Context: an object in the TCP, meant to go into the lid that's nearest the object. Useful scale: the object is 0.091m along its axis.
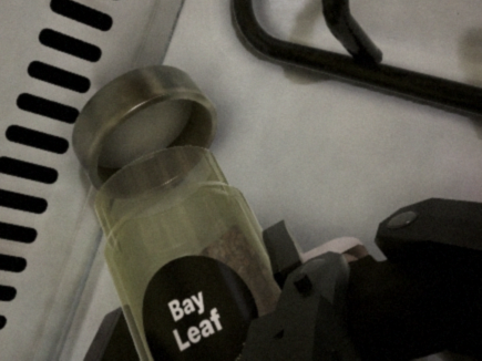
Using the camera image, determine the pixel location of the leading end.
[157, 185]
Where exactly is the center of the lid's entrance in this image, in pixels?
[157, 150]
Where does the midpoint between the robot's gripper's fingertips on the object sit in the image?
[213, 293]
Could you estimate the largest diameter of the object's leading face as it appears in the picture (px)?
131 px
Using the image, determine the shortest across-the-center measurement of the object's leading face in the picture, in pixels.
60 px
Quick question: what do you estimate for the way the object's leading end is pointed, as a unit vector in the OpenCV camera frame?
[-0.41, -0.78, 0.48]
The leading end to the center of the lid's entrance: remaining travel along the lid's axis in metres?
0.010 m
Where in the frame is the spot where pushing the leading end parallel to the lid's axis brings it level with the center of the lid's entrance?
[142, 163]
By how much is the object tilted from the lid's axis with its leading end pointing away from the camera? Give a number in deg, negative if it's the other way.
-4
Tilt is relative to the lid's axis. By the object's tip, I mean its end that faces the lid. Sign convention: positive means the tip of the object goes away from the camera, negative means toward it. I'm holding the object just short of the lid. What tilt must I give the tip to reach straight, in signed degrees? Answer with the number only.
4
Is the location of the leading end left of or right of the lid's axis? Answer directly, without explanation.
left
